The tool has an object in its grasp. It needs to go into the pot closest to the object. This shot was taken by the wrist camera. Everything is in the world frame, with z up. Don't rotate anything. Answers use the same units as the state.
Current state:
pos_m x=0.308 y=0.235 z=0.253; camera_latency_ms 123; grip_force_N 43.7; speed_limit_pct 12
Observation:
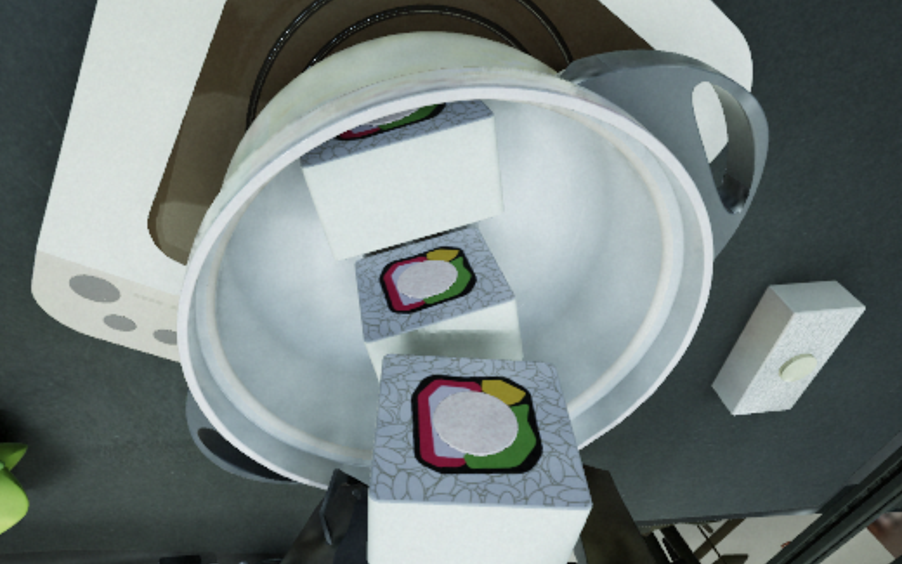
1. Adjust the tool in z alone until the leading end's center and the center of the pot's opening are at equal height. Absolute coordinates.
x=0.308 y=0.235 z=0.248
